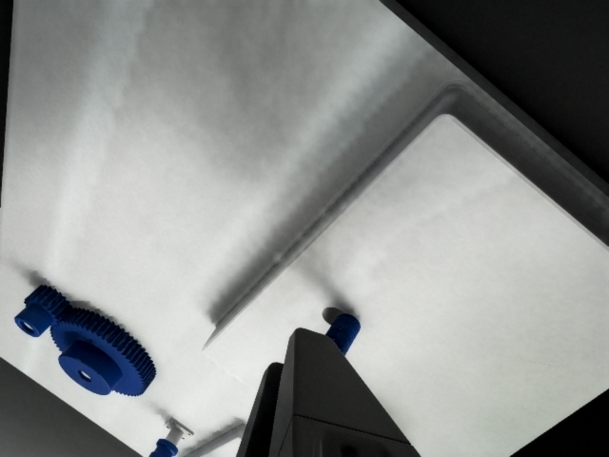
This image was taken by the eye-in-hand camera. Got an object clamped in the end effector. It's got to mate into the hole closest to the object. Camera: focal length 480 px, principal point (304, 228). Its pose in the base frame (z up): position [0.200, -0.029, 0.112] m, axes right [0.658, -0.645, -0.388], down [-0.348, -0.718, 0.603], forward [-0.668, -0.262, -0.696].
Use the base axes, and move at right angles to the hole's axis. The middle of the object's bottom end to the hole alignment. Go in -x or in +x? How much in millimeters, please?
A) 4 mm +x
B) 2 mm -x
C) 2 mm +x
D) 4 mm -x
D
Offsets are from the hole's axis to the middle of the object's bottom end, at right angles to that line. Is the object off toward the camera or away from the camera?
toward the camera
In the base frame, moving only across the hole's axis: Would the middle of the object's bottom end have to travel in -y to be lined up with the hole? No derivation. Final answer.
no
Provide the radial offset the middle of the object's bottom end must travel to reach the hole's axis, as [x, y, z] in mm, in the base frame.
[-3.9, 2.7, 0.0]
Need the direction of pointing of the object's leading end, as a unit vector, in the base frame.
[-0.11, -0.19, -0.97]
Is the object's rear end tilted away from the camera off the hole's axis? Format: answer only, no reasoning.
no
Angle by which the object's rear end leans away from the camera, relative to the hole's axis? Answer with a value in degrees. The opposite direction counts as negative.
-12
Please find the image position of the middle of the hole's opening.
(335, 317)
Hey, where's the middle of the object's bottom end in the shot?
(348, 323)
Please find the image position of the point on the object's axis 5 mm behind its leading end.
(342, 333)
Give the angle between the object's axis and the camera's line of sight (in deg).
42
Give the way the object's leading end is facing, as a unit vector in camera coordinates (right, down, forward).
[0.43, -0.41, 0.81]
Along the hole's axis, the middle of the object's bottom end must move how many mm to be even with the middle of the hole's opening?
1 mm
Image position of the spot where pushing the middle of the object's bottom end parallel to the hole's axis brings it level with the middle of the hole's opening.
(349, 320)
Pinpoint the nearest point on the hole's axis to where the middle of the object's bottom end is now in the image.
(333, 320)
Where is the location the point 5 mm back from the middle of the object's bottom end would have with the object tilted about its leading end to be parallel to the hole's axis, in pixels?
(342, 335)
